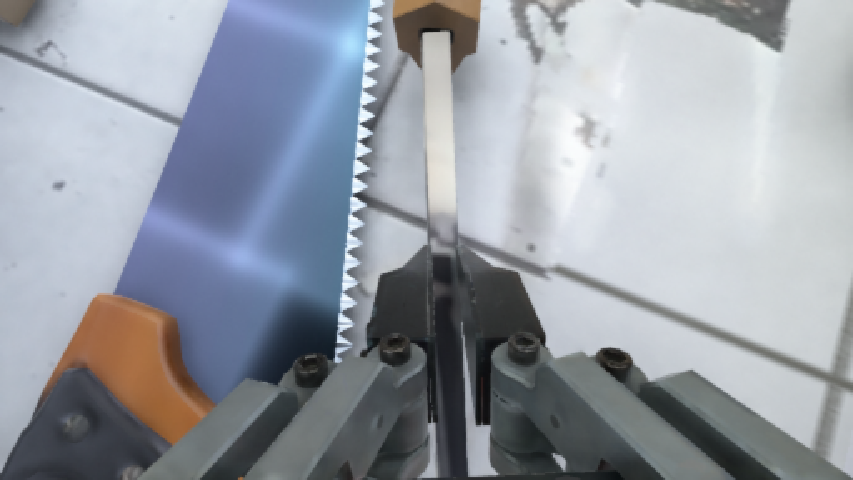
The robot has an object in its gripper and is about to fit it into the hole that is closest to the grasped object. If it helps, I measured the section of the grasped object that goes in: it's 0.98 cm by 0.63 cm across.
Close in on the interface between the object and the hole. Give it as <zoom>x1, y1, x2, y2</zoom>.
<zoom>350, 0, 520, 170</zoom>
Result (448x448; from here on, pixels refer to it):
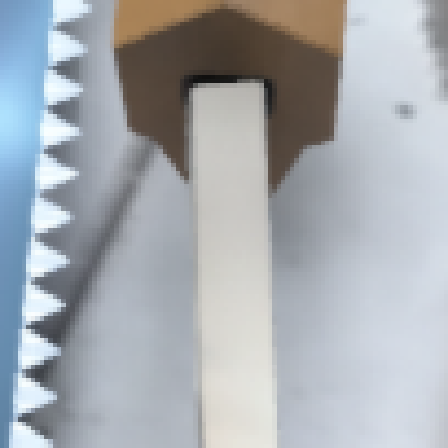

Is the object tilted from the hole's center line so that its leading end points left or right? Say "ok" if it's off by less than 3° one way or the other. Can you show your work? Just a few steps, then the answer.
Leading end at (224, 95)
30 mm back along its center line: (233, 313)
If it were straight, that would be at (204, 308)
The difference has a component of 29.5 px right
At about 8.02 px/mm, that's 29.5 / 8.02 = 3.7 mm
Its tail end leans asin(3.7 / 30) = 7° that way, so its leading end points left
=> left

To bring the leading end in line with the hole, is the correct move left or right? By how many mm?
right, 0.5 mm

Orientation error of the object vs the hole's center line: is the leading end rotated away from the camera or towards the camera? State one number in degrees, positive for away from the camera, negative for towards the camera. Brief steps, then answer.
If it were straight, the object would be seen about 54° from end-on
It's seen about 56° from end-on
Its tail end leans 56 - 54 = 2° away from the camera, so its leading end points towards the camera
=> -2

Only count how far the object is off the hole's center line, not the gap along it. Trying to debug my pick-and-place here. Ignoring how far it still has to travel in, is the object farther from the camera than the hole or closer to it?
Closer
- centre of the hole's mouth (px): (228, 96)
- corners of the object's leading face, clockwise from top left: (188, 78), (265, 80), (259, 110), (185, 108)
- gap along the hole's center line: 4.5 mm
